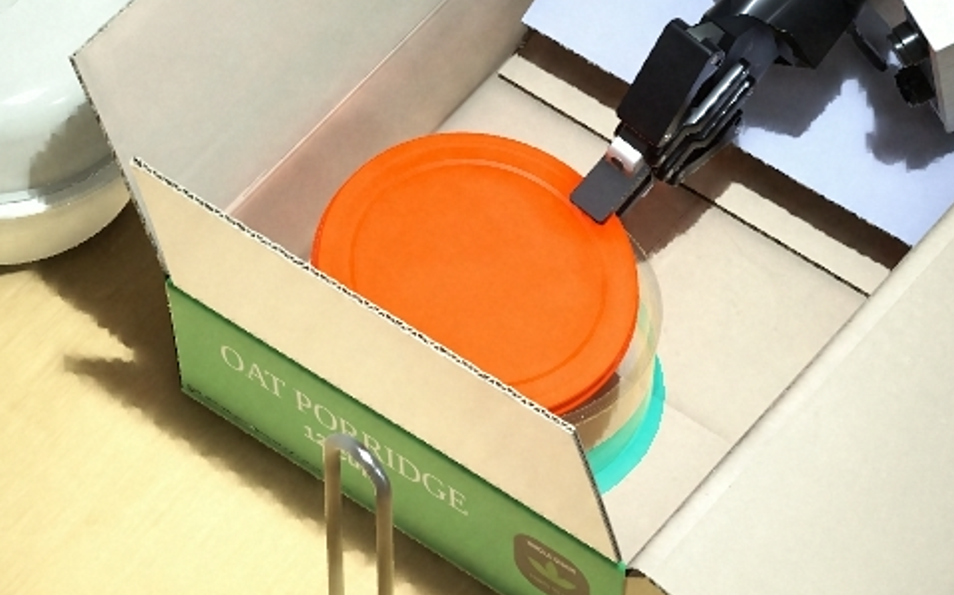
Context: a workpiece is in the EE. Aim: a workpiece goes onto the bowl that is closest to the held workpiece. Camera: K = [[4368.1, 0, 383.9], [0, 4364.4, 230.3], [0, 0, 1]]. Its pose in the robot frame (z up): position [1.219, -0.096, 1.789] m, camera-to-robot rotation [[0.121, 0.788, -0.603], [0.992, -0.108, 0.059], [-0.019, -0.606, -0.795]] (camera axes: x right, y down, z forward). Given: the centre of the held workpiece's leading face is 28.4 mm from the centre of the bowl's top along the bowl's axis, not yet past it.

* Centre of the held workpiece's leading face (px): [475, 281]
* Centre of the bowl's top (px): [509, 306]
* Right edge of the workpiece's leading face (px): [638, 295]
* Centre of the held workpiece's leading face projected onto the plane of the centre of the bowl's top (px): [475, 315]
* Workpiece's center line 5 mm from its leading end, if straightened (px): [475, 274]
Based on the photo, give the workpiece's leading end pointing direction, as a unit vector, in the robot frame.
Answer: [-0.15, -0.16, -0.98]
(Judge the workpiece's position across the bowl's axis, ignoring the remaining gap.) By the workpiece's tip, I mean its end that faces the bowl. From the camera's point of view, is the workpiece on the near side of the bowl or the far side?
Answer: The near side.
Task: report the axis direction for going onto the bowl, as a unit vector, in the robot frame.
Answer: [0.00, 0.00, -1.00]
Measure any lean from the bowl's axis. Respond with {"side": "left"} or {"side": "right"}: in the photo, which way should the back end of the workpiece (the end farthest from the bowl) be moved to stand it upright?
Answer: {"side": "left"}
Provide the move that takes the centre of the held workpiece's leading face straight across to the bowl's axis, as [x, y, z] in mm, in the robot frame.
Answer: [-3.7, 17.1, 0.0]
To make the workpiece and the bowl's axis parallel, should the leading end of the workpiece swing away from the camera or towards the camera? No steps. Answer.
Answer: Towards
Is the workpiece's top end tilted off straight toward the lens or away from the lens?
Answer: Toward the lens, 7 degrees.
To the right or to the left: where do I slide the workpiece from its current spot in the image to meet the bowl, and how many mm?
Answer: To the right, 16.4 mm
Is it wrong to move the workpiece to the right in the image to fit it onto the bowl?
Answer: No
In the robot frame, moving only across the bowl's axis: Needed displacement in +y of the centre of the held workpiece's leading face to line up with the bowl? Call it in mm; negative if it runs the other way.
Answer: +17.1
